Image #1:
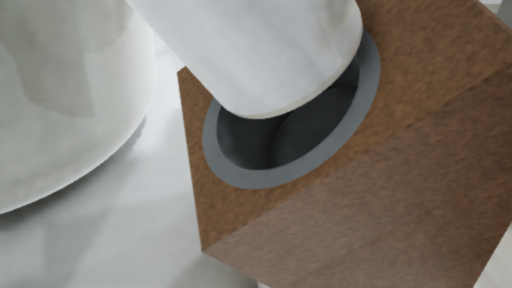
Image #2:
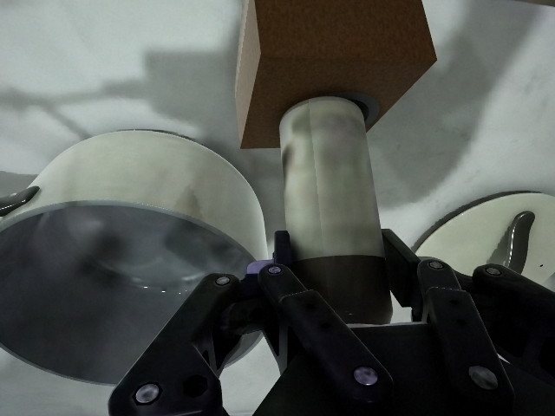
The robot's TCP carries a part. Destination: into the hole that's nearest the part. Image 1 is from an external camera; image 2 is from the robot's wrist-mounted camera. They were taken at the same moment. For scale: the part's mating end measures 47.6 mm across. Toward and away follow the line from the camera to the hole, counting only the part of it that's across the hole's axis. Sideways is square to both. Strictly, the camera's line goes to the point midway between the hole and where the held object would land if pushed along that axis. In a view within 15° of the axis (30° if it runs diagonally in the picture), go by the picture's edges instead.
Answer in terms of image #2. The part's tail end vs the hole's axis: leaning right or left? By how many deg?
4 degrees left

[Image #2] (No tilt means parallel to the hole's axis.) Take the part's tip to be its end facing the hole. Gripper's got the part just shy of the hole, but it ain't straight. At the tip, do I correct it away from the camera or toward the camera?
Toward

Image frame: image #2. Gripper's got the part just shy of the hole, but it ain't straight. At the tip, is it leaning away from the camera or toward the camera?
Away

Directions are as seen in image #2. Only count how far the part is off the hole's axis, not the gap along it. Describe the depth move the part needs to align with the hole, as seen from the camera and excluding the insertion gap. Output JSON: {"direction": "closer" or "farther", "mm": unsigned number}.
{"direction": "farther", "mm": 9.8}

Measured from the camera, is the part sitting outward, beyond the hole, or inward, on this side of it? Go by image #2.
Inward

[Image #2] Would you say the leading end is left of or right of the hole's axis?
left

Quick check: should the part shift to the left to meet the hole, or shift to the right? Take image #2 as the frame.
It should shift to the right.
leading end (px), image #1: (290, 61)
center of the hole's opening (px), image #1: (281, 97)
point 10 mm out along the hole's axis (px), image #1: (262, 77)
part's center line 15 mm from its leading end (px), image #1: (264, 23)
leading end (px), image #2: (320, 120)
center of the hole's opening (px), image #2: (327, 121)
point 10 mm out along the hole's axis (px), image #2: (330, 137)
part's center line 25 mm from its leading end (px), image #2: (323, 160)
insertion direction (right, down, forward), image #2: [-0.12, -0.97, 0.23]
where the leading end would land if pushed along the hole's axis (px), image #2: (319, 115)
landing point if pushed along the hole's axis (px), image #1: (295, 67)

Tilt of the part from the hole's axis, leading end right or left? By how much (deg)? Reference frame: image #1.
4 degrees left
